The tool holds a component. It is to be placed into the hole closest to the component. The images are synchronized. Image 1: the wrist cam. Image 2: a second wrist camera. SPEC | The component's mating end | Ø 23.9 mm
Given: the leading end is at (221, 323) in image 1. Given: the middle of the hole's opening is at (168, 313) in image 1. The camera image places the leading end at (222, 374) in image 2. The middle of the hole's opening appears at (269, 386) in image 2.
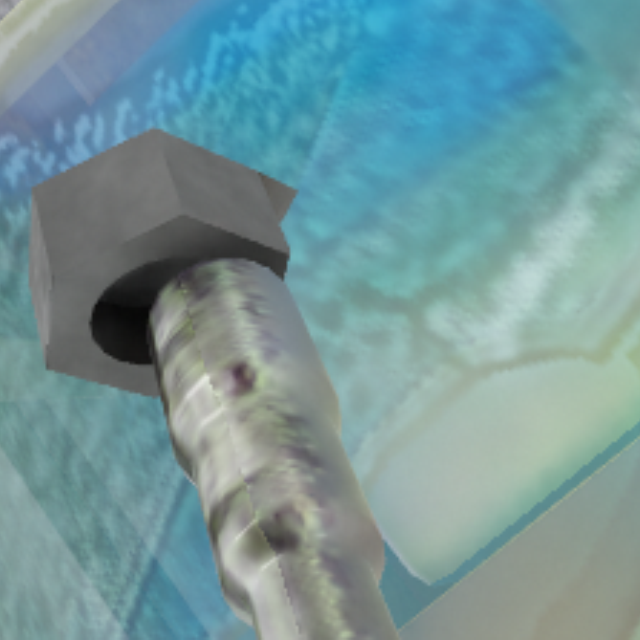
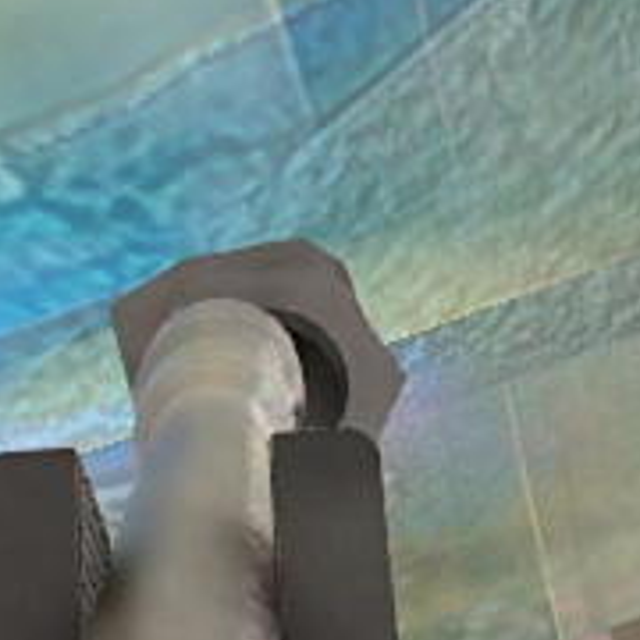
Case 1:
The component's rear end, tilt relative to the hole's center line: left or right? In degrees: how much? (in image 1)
left, 0.9 degrees
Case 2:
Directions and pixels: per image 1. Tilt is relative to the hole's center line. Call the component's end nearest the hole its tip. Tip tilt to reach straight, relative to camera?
18.2° toward the camera.
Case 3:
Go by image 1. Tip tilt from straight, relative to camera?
18.2° away from the camera.
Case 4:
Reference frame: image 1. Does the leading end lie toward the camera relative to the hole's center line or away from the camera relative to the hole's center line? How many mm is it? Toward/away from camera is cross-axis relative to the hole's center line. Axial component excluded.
toward, 0.1 mm
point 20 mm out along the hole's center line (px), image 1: (198, 410)
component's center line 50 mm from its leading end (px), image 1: (291, 533)
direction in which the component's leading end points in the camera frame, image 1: [-0.17, -0.45, 0.88]
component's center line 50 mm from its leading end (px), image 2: (215, 433)
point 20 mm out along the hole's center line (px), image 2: (274, 364)
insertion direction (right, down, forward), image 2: [-0.07, 0.13, 0.99]
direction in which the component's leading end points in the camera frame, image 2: [-0.04, -0.19, 0.98]
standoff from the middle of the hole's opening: 5.5 mm
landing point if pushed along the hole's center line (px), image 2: (222, 380)
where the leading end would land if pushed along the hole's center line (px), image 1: (213, 298)
